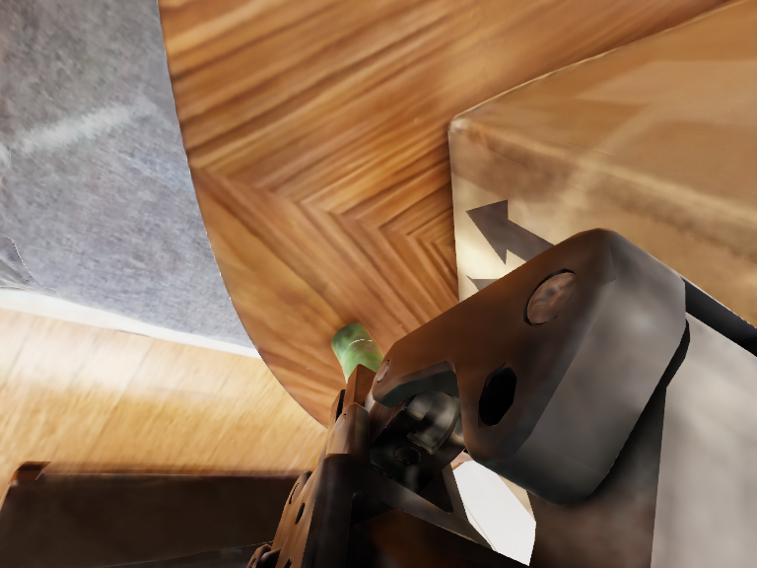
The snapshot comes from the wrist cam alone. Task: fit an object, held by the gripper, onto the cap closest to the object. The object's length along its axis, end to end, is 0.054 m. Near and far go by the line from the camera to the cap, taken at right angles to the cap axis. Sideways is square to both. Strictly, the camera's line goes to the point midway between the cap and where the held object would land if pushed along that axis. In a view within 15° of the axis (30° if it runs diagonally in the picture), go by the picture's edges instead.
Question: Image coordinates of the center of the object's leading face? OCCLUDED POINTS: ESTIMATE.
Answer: (359, 354)
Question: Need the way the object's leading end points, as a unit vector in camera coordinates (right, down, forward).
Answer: [-0.24, -0.31, 0.92]
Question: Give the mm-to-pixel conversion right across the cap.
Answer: 2.3
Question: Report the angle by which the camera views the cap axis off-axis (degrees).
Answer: 47.3
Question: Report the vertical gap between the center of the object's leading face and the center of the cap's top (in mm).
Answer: 3.6
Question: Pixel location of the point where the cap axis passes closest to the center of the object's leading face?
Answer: (360, 355)
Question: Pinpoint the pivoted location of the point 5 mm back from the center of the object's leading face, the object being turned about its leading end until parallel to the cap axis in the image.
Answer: (364, 361)
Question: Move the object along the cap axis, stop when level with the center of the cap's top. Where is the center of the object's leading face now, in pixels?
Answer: (356, 349)
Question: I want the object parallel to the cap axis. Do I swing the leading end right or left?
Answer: Left
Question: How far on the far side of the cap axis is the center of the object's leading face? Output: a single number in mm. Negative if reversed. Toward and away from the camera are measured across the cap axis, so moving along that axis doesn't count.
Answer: -0.8
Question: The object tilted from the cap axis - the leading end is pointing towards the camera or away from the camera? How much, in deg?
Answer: 17.6 degrees away
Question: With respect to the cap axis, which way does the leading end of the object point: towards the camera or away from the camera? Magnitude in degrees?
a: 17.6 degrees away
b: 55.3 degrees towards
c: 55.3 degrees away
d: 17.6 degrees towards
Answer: a
